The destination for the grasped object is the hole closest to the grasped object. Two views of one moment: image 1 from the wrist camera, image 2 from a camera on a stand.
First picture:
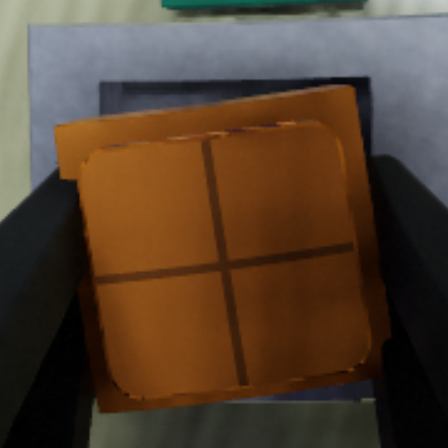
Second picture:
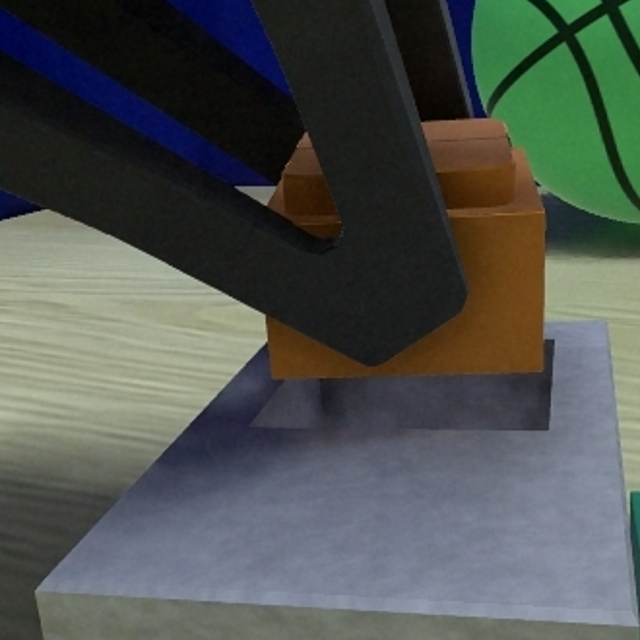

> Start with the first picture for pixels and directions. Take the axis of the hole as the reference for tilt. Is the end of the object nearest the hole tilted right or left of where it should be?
left

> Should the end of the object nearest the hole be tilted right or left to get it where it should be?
right

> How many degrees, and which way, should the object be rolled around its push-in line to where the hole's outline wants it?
7° clockwise.

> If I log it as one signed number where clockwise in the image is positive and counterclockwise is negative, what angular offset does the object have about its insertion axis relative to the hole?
-7°

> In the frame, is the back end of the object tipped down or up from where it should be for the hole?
up
